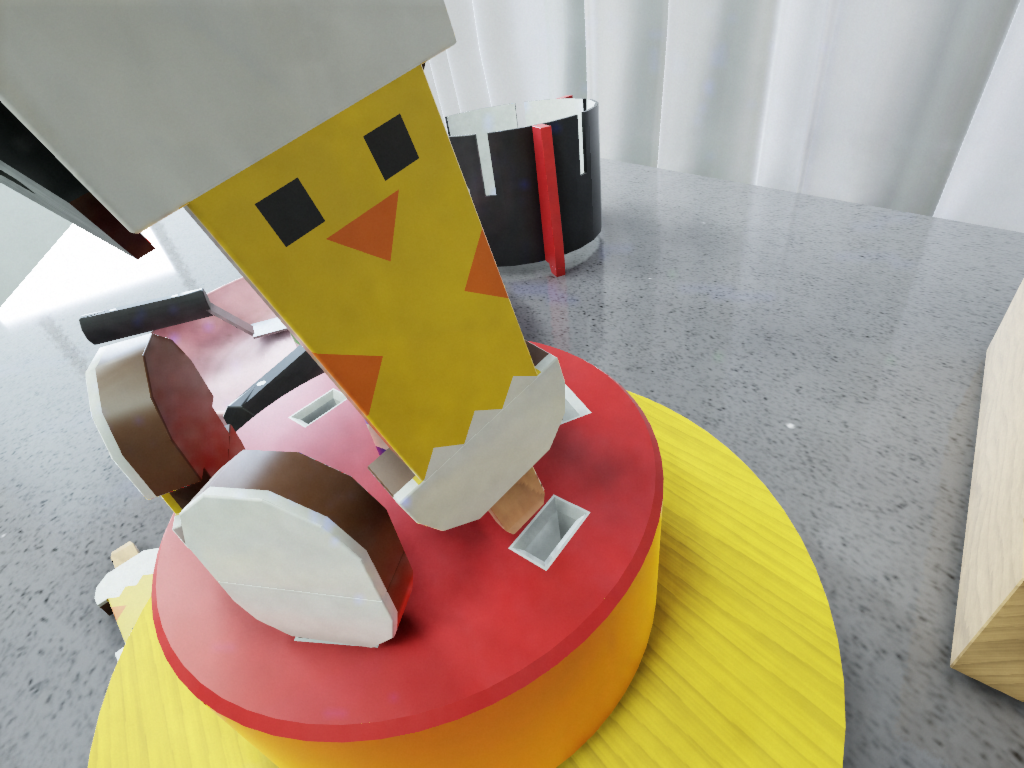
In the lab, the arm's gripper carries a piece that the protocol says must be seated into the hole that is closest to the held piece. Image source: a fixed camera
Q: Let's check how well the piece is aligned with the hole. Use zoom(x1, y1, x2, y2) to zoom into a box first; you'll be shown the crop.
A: zoom(460, 320, 750, 610)
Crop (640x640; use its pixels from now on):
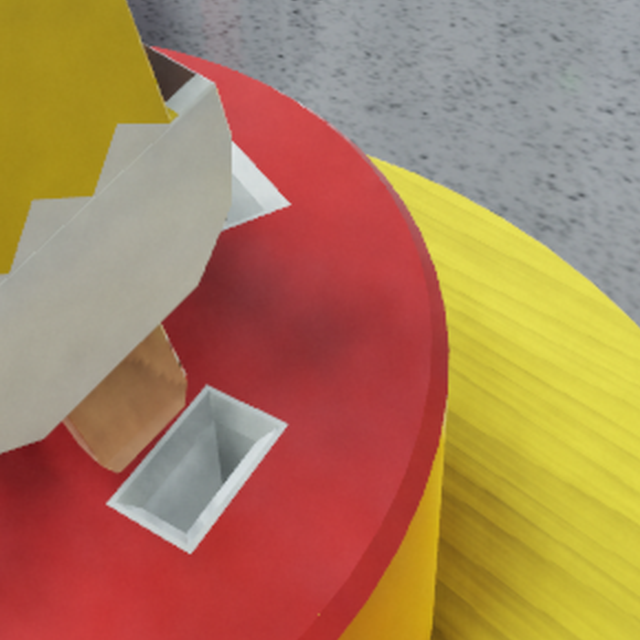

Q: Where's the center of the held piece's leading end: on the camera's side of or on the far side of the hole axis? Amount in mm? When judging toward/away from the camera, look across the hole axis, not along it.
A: camera's side, 0.8 mm

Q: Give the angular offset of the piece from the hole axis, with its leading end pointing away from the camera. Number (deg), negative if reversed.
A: 12

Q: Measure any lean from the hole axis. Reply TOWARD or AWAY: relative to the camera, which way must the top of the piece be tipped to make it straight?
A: AWAY

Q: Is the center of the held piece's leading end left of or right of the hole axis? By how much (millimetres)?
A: left, 3.6 mm

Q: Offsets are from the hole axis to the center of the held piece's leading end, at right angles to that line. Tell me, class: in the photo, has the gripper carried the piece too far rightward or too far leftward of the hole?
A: It has carried it too far leftward.

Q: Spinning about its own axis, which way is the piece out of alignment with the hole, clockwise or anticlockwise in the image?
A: It's out clockwise.

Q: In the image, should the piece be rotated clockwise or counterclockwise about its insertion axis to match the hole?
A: counterclockwise
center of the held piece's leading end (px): (147, 434)
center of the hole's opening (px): (199, 463)
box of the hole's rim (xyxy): [125, 398, 270, 536]
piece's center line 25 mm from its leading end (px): (38, 250)
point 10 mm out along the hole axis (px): (187, 378)
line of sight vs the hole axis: 38°
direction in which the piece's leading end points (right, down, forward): [0.28, 0.63, 0.72]
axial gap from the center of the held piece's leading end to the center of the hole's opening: 5.4 mm
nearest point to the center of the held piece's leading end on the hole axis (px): (193, 418)
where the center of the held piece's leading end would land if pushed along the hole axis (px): (155, 478)
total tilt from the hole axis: 15°
